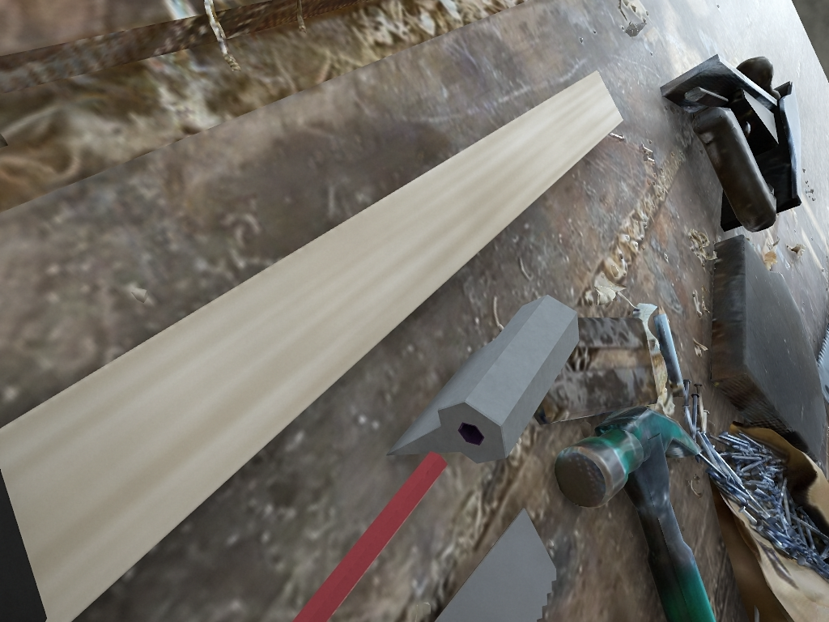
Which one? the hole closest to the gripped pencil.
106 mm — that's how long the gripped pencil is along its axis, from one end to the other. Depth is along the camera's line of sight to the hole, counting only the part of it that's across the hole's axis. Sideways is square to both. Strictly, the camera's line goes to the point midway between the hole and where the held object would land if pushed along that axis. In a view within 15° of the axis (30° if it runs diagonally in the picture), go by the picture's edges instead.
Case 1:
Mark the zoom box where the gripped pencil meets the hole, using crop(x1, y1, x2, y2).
crop(320, 360, 520, 560)
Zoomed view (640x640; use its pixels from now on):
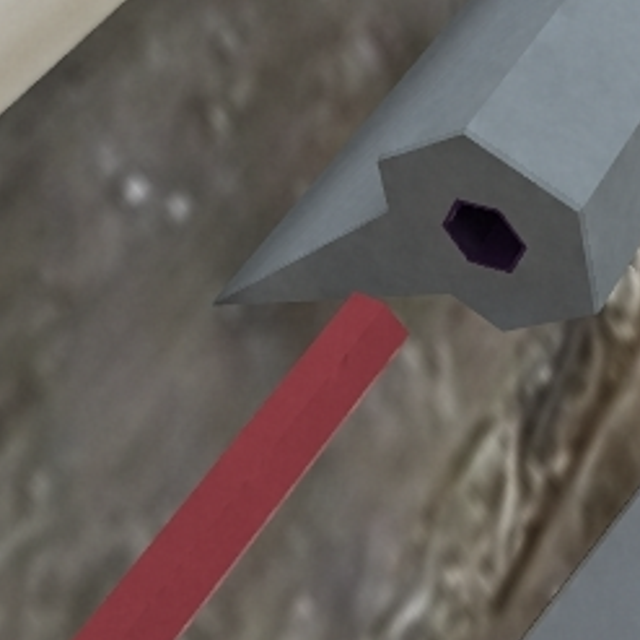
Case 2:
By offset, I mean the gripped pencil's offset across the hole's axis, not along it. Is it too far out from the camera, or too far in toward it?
Too far out from the camera, 1.7 mm.
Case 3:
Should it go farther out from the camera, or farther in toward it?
Farther in toward the camera, 1.7 mm.
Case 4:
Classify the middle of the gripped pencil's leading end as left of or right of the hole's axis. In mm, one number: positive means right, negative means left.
-2.8
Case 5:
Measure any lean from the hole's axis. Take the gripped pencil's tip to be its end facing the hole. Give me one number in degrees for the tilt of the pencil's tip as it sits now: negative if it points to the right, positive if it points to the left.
-2°
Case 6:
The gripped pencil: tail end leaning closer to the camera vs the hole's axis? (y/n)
no
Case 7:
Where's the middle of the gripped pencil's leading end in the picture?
(377, 320)
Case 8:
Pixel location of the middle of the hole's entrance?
(483, 236)
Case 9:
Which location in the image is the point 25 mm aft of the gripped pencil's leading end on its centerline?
(174, 579)
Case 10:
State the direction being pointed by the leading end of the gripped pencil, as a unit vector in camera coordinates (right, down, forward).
[0.59, -0.55, 0.59]
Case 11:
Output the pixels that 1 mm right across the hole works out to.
12.6
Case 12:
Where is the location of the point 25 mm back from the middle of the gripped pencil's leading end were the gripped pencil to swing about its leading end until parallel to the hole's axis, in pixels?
(191, 573)
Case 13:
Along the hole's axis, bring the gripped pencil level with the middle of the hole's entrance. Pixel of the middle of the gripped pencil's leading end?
(448, 224)
